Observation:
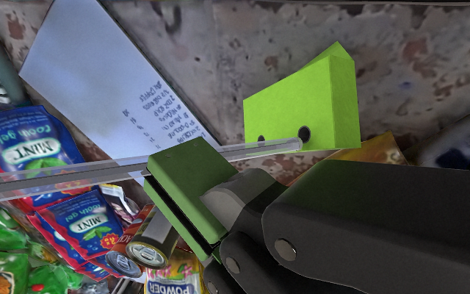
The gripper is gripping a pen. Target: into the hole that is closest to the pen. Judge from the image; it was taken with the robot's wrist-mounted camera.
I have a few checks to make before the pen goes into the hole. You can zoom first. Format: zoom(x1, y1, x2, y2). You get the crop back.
zoom(240, 70, 340, 170)
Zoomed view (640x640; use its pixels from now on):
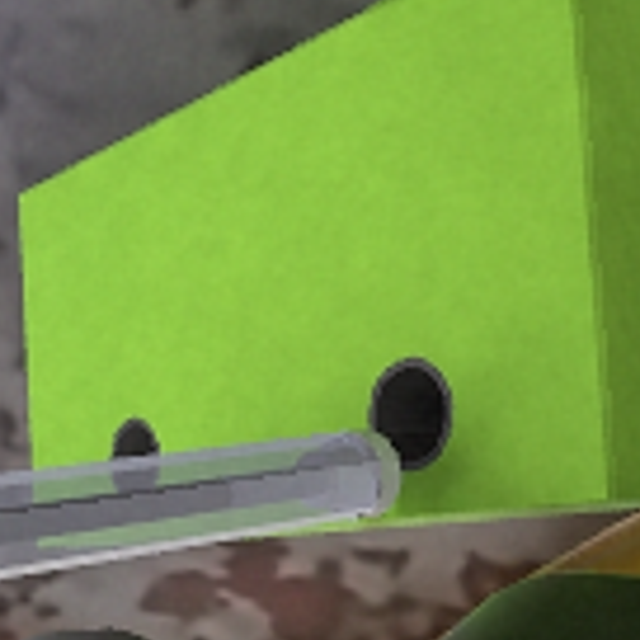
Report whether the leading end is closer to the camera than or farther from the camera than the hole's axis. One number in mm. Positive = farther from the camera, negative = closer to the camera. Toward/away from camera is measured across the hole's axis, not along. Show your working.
Leading end at (370, 472), hole at (409, 414)
Gap along the axis ≈ 4.9 mm
Pushed straight in, it lands at (411, 472)
Its miss has a component of 3.6 px closer to the camera
Scale that way ≈ 8.29 px/mm
Offset = 3.6 / 8.29 = 0.4 mm
Answer: -0.4
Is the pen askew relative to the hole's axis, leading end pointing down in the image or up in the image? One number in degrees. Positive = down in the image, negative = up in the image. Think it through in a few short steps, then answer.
Leading end at (370, 472)
30 mm back along its center line: (105, 511)
If it were straight, that would be at (82, 474)
The difference has a component of 35.9 px down in the image
At about 12.92 px/mm, that's 35.9 / 12.92 = 2.8 mm
Its rear end leans asin(2.8 / 30) = 5° that way, so its leading end points up in the image
Answer: -5
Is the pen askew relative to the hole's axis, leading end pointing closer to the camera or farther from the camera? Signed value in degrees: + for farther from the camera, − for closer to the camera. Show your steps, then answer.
If it were straight, the pen would be seen about 46° from end-on
It's seen about 41° from end-on
Its rear end leans 46 - 41 = 5° closer to the camera, so its leading end points farther from the camera
Answer: 5
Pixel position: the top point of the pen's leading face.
(368, 428)
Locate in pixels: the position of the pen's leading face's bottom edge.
(372, 516)
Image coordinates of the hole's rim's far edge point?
(374, 415)
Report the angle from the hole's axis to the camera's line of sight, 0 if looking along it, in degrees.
45
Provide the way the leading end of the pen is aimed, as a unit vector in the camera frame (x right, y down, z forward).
[0.83, -0.11, 0.55]
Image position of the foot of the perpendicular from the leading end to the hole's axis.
(368, 413)
